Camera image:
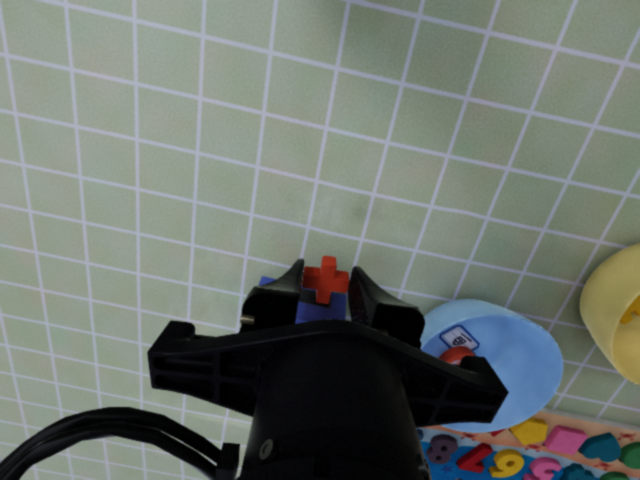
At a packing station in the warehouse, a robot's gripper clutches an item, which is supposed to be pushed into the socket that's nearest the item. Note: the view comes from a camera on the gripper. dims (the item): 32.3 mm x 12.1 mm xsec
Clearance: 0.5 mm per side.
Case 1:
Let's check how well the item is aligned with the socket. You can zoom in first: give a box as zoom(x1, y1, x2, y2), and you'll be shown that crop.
zoom(260, 240, 370, 350)
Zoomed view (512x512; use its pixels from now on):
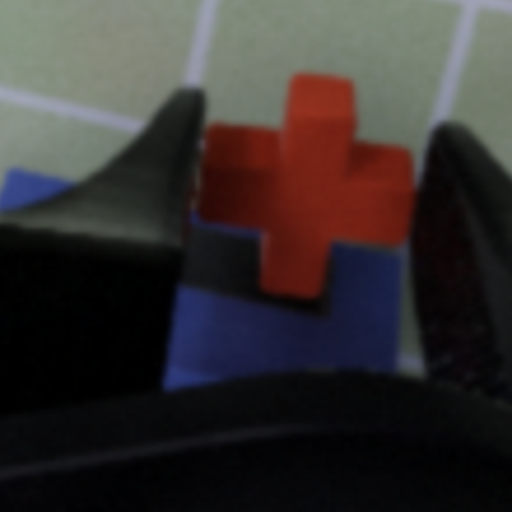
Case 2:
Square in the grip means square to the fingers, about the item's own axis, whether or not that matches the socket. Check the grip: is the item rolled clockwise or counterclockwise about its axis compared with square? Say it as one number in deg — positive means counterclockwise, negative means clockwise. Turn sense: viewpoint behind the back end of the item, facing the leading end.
-1
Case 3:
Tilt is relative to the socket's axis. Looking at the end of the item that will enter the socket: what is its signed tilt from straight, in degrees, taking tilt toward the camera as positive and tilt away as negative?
9°
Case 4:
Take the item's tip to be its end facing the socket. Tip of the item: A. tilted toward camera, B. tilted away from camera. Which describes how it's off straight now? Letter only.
A
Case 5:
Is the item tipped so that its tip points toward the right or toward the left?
Its tip points toward the right.
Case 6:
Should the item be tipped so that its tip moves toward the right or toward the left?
Its tip should move toward the left.
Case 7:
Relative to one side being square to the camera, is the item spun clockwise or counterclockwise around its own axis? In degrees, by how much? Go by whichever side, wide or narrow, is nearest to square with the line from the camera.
counterclockwise, 6°
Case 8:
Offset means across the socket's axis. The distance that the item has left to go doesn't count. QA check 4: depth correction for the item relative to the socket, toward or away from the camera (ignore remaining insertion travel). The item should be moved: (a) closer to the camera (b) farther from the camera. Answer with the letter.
b
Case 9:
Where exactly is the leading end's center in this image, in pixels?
(289, 273)
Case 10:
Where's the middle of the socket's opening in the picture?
(225, 263)
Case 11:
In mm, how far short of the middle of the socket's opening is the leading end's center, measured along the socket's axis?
8 mm
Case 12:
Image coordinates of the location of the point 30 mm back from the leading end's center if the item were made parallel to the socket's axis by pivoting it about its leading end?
(333, 133)
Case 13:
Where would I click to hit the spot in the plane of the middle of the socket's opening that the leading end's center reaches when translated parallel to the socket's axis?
(279, 307)
